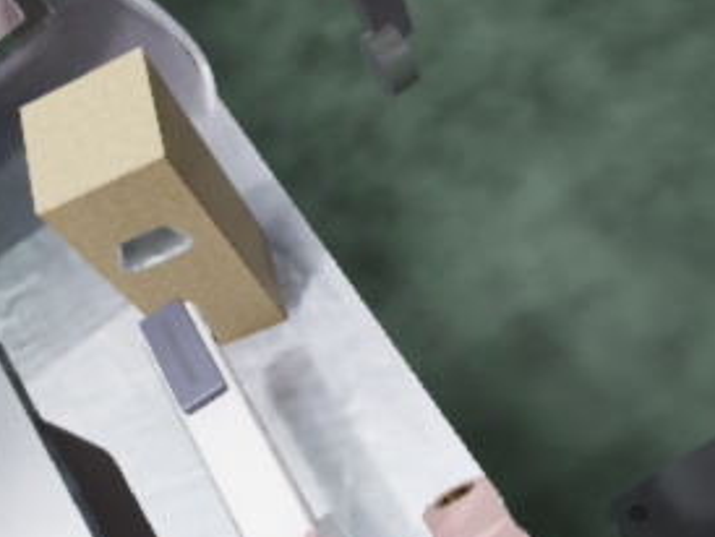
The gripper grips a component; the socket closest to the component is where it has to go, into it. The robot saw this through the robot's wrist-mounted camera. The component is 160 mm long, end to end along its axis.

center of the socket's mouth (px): [151, 248]
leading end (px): [163, 317]
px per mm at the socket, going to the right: 3.9
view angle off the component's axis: 53.8°
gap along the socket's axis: 22.9 mm
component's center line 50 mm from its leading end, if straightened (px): [201, 504]
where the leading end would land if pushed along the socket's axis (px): [148, 241]
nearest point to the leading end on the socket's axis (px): [166, 323]
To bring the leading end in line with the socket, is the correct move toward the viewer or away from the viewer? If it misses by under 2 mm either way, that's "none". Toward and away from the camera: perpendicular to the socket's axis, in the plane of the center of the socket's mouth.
away
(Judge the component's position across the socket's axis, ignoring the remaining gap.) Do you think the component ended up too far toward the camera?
Yes
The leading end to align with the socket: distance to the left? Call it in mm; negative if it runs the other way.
-0.3
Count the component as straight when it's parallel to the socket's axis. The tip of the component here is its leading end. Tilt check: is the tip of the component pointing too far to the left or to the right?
left
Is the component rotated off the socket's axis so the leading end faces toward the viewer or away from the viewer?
away
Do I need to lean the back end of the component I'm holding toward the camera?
No.
